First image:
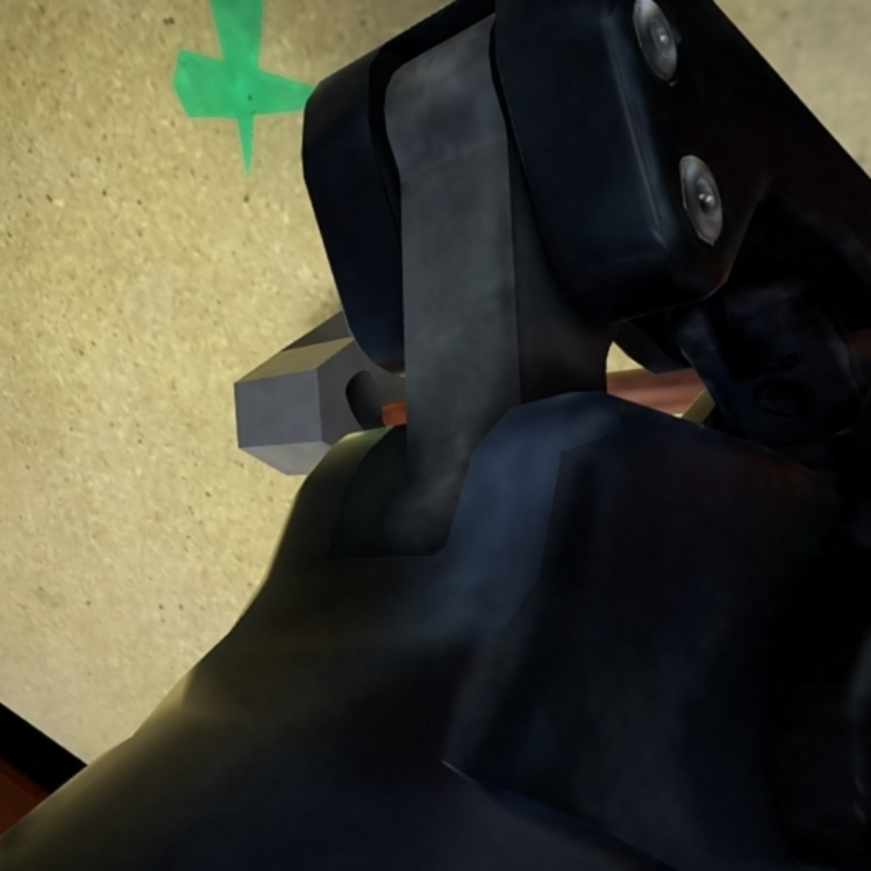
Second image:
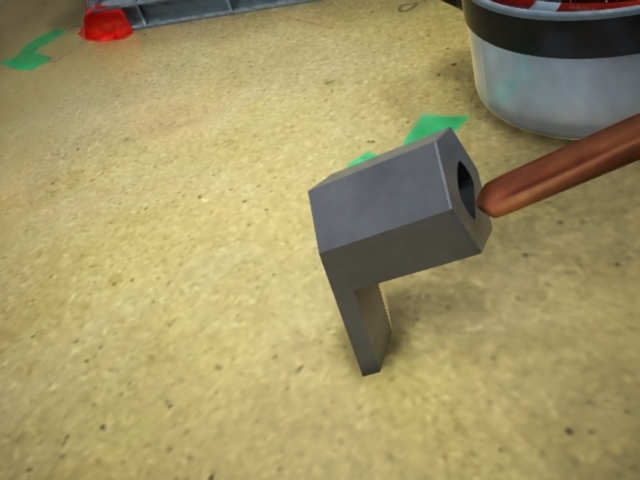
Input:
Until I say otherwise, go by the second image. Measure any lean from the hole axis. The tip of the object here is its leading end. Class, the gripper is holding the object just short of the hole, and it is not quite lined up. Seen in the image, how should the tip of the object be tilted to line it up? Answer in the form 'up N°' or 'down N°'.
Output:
up 5°
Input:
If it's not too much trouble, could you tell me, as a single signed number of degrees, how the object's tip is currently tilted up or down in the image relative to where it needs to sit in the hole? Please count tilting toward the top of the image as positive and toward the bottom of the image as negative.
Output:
-5°
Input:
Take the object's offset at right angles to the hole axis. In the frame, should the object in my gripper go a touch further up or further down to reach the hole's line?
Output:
up
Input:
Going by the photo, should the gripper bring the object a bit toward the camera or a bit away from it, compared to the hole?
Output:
A bit away from the camera, 4 mm.
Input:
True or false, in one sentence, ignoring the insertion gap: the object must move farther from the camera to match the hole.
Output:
True, it must move farther from the camera.
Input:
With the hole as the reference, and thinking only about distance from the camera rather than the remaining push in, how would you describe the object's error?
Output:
Closer to the camera than the target
